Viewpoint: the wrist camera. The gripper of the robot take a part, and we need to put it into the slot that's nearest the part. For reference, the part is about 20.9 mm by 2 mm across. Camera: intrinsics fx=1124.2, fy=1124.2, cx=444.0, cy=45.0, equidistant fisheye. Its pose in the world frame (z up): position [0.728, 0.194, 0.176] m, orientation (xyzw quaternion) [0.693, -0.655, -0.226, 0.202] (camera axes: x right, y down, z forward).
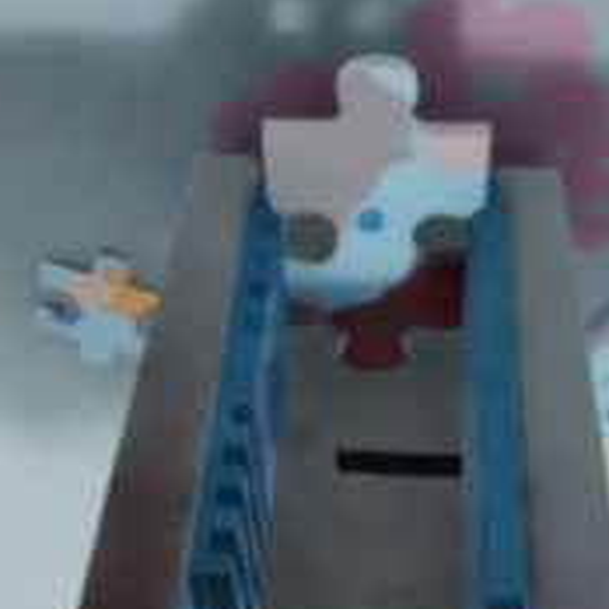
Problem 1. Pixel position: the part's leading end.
(373, 367)

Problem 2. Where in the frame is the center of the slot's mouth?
(423, 465)

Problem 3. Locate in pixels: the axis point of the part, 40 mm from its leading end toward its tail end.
(377, 77)

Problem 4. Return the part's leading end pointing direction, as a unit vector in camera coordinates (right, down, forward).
[-0.05, 0.83, 0.56]

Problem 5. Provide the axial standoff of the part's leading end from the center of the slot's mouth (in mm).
22.3 mm

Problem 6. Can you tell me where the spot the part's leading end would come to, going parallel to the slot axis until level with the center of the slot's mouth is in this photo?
(374, 474)

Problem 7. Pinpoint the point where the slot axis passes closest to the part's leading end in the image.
(428, 357)

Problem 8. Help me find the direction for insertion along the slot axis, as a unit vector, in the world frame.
[-1.00, 0.00, 0.00]

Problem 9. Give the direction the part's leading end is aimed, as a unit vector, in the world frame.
[-1.00, 0.01, 0.02]

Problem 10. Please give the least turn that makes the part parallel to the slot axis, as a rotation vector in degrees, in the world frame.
[0, -1, 0]

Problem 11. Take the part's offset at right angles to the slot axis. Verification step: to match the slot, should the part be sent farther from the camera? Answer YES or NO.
YES

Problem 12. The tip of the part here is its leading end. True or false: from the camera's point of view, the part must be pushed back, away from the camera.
True

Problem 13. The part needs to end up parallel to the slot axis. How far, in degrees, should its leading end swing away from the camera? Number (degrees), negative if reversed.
1

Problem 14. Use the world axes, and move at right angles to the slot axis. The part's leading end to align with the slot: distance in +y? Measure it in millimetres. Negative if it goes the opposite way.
-6.0

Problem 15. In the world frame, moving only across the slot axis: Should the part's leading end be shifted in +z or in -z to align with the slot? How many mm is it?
-z, 2.0 mm

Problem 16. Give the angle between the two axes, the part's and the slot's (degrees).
1°
